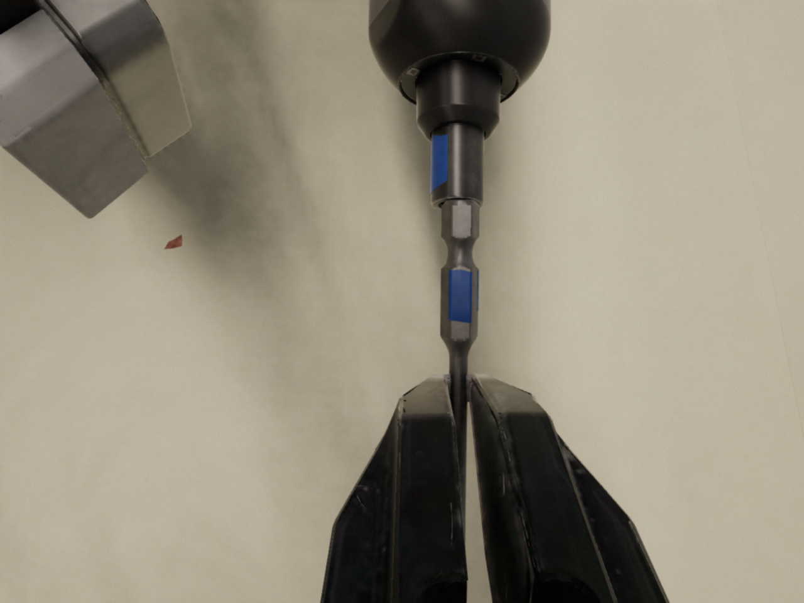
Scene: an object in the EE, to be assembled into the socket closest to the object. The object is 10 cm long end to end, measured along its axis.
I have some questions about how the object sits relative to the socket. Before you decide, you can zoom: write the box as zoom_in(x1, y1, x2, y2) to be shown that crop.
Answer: zoom_in(370, 160, 550, 340)
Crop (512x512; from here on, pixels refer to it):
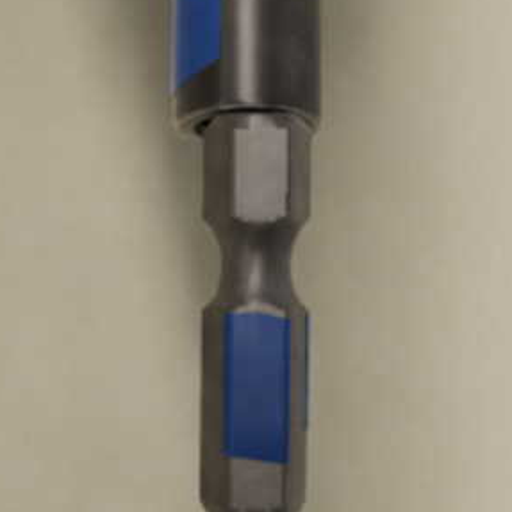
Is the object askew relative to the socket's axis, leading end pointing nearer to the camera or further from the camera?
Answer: Nearer
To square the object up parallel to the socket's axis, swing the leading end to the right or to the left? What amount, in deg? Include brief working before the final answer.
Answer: Leading end at x=257, y=115
20 mm back along its center line: x=253, y=419
If it were straight, that would be at x=254, y=419
The difference has a component of 0.7 px to the left
At about 15.33 px/mm, that's 0.7 / 15.33 = 0.0 mm
Its rear end leans asin(0.0 / 20) = 0° that way
Answer: 0°
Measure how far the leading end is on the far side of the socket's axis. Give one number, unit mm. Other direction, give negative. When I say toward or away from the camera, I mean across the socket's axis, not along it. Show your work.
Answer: Leading end at x=257, y=115, socket at x=247, y=129
Gap along the axis ≈ 0.5 mm
Pushed straight in, it lands at x=257, y=108
Its miss has a component of 20.4 px nearer to the camera
Scale that way ≈ 4.23 px/mm
Offset = 20.4 / 4.23 = 4.8 mm
Answer: -4.8
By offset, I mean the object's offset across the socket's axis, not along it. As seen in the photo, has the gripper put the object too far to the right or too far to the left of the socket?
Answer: It has put it too far to the right.
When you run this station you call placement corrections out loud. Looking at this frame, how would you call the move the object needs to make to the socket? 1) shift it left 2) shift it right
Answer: 1
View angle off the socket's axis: 74°
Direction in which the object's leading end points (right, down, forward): [0.00, -1.00, -0.08]
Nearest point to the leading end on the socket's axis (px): x=247, y=136
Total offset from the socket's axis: 4.9 mm
